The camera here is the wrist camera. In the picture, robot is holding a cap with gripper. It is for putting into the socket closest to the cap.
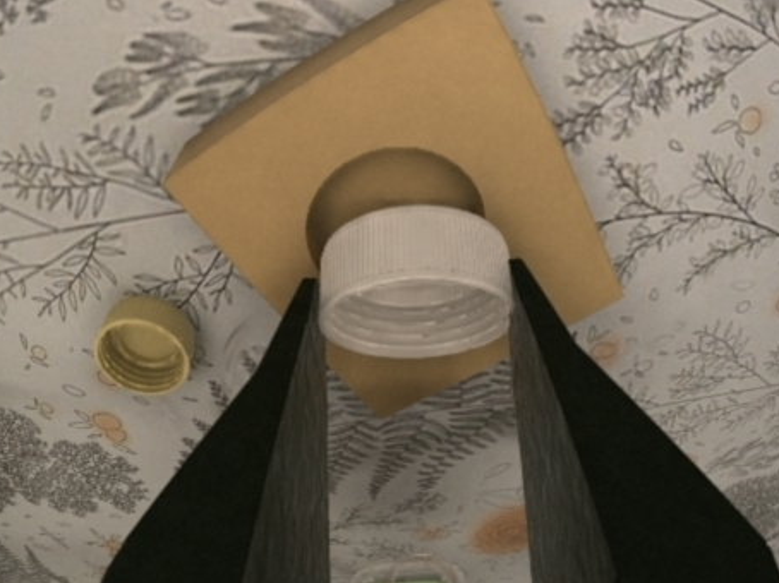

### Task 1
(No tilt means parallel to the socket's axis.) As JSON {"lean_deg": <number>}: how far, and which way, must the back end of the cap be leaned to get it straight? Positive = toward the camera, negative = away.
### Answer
{"lean_deg": 26.8}
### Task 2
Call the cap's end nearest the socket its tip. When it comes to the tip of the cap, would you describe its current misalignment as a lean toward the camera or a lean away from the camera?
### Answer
Toward
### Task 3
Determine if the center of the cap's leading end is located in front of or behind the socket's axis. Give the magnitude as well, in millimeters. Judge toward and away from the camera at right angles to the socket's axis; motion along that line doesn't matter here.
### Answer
Behind, 1.4 mm
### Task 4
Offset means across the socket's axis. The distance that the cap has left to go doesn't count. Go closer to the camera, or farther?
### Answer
Closer.
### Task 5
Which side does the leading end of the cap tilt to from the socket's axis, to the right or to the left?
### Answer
Right
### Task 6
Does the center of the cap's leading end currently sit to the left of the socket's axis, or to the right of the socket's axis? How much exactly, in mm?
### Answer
Right, 2.7 mm
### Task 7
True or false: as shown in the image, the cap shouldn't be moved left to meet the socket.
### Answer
False
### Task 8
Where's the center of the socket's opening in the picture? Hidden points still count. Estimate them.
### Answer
(396, 231)
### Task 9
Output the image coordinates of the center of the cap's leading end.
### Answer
(414, 254)
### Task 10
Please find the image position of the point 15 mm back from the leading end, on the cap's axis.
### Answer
(418, 317)
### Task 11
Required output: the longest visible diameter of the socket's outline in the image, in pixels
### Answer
181 px
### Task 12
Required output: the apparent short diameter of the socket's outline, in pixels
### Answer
156 px
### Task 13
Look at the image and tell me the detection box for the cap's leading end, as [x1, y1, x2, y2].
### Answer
[323, 201, 505, 294]
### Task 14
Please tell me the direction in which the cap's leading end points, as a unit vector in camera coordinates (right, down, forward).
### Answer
[-0.04, -0.90, 0.43]
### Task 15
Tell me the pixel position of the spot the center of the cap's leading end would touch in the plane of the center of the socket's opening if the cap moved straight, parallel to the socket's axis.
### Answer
(409, 233)
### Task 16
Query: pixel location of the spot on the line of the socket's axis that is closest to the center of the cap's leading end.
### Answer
(401, 251)
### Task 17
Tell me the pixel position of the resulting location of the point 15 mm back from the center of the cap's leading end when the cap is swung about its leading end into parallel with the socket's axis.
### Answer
(424, 294)
